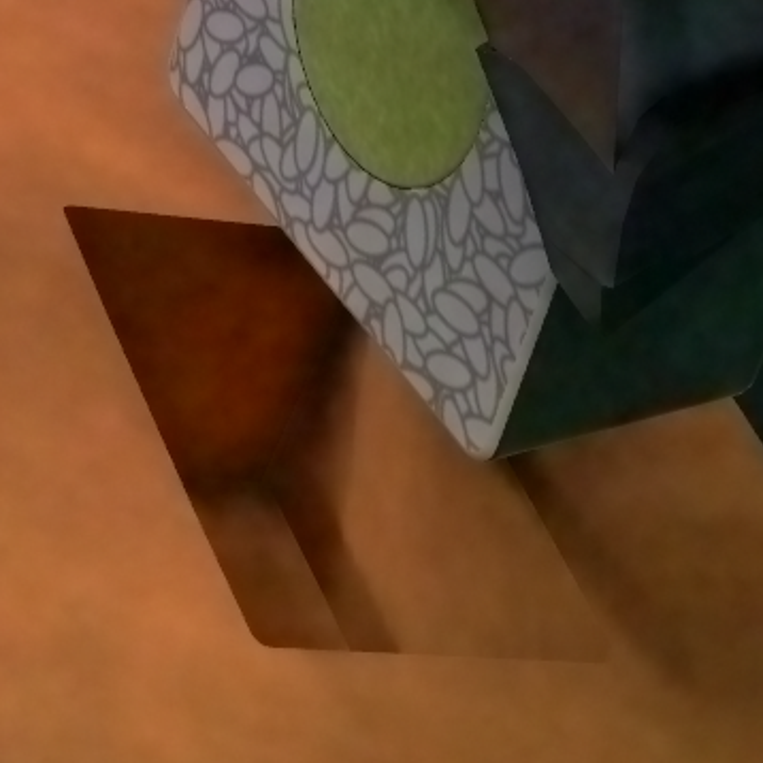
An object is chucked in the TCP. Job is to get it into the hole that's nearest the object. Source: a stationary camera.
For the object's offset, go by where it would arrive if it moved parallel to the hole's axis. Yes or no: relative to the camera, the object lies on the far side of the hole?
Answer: Yes

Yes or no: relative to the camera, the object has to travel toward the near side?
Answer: Yes

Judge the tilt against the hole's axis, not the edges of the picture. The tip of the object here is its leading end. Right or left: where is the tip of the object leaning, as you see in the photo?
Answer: right

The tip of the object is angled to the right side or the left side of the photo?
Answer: It is angled to the right side.

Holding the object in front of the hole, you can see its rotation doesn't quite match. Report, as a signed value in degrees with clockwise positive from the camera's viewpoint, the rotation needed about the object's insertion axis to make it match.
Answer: +14.4 degrees

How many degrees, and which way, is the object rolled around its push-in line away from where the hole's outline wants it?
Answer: 14.4° counterclockwise.

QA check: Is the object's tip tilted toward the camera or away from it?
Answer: The tip is tilted 6.9° away from the camera.

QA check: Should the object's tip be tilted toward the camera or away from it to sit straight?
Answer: The tip should be tilted 6.9° toward the camera.

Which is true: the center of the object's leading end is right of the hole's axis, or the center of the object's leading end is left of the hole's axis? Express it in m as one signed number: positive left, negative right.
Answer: -0.0019

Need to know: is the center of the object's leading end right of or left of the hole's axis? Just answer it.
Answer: right
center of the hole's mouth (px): (324, 422)
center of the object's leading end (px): (443, 241)
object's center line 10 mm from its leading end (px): (489, 116)
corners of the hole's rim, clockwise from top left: (56, 203), (382, 236), (622, 664), (255, 646)
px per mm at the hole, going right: 16.1
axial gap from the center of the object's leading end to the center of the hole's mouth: 0.0134 m
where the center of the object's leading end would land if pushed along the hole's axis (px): (366, 407)
